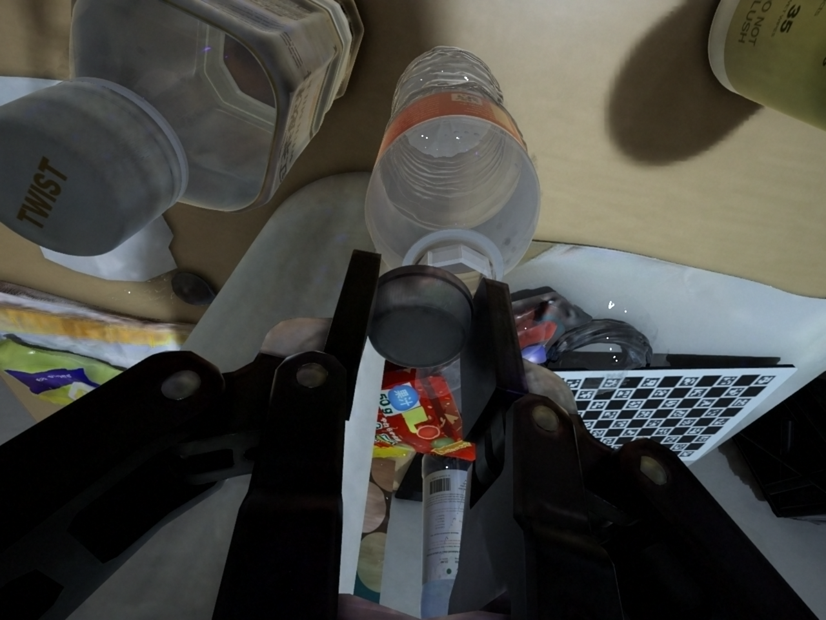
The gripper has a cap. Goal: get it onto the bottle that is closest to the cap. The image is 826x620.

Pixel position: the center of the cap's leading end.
(419, 307)
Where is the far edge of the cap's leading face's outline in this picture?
(421, 343)
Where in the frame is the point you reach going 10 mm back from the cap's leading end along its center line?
(417, 334)
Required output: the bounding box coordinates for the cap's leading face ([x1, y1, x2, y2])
[366, 264, 473, 342]
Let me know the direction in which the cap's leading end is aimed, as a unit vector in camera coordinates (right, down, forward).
[0.07, -0.70, 0.71]
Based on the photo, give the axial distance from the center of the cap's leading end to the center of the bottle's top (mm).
6.5 mm
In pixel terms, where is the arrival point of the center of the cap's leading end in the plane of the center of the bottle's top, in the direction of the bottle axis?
(420, 292)
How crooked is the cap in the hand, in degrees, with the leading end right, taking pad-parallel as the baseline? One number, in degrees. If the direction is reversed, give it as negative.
0
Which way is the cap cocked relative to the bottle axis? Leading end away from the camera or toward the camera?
toward
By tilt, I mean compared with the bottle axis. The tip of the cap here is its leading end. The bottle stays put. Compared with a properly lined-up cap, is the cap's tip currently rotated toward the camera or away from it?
The tip is rotated 3° toward the camera.
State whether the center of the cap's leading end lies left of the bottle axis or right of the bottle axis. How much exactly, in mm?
left, 9.4 mm
